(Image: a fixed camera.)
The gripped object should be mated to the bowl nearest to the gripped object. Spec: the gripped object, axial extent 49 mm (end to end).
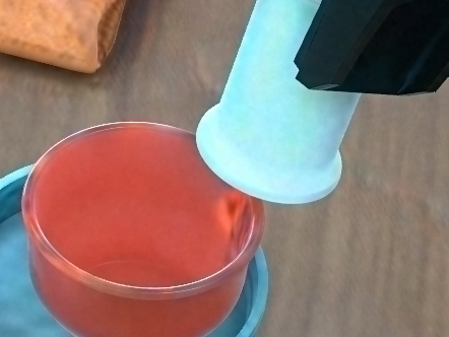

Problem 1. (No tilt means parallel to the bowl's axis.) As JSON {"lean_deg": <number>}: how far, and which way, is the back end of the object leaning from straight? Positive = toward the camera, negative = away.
{"lean_deg": -7.2}

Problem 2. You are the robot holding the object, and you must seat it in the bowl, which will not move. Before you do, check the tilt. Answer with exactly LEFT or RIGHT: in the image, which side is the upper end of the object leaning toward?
RIGHT

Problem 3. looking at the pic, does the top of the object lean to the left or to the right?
right

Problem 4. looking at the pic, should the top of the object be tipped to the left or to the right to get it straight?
left

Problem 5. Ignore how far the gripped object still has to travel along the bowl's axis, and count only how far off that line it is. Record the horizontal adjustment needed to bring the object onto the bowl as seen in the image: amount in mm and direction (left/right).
22 mm left

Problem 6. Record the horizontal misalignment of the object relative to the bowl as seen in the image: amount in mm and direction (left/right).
22 mm right

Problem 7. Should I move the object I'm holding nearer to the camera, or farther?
I should move it nearer.
